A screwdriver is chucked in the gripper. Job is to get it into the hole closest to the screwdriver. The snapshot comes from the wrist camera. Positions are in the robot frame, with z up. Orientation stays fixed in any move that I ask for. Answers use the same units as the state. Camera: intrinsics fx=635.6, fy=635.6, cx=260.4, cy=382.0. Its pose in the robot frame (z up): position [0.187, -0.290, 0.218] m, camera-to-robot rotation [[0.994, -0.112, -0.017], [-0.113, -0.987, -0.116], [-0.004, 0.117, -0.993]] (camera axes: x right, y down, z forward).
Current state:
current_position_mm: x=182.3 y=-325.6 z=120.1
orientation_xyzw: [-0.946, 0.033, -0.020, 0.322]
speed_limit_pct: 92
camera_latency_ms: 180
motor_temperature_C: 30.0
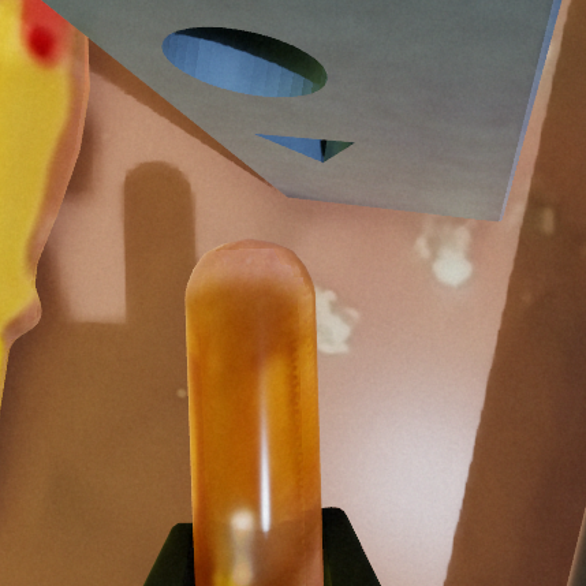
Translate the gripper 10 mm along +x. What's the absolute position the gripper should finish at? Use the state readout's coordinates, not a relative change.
x=192.3 y=-325.6 z=120.1
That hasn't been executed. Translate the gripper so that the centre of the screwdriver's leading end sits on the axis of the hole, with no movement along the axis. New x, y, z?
x=178.4 y=-324.5 z=123.0
